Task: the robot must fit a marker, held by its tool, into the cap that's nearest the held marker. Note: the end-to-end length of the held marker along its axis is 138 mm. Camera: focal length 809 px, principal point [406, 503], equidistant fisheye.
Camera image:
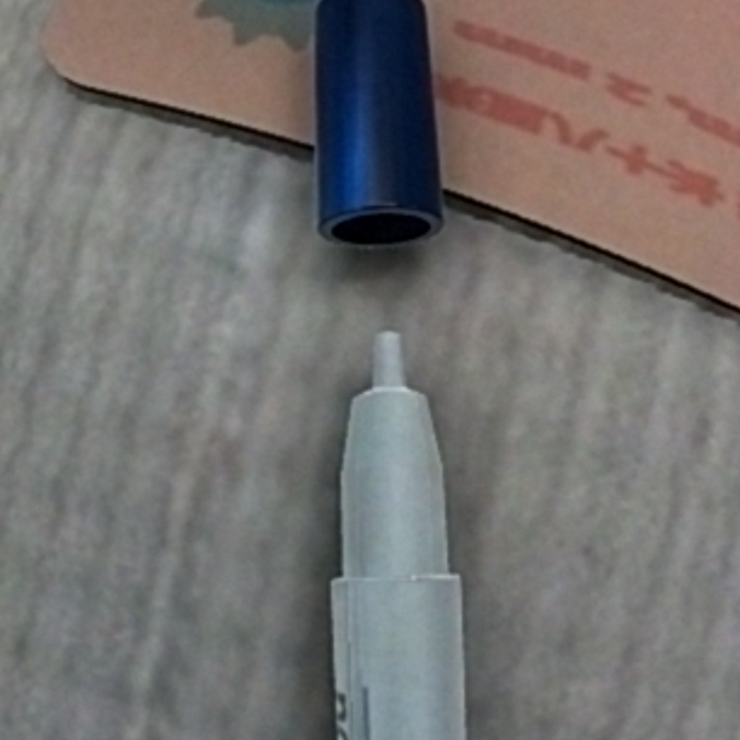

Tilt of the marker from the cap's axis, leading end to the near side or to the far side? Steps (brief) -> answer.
If it were straight, the marker would be seen about 79° from end-on
It's seen about 74° from end-on
Its rear end leans 79 - 74 = 5° to the near side, so its leading end points to the far side
Answer: far side
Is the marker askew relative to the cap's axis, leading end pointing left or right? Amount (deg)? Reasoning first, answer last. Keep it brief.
Leading end at [387, 335]
30 mm back along its center line: [396, 611]
If it were straight, that would be at [402, 608]
The difference has a component of 5.3 px left
At about 9.27 px/mm, that's 5.3 / 9.27 = 0.6 mm
Its rear end leans asin(0.6 / 30) = 1° that way, so its leading end points right
Answer: 1° right
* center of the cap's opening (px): [381, 229]
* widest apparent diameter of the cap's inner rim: 100 px
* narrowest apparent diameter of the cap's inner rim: 32 px
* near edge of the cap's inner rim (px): [380, 212]
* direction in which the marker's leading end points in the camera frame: [-0.04, -1.00, 0.07]
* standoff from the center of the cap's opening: 13.1 mm
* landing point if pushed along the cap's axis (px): [381, 223]
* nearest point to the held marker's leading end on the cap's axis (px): [386, 339]
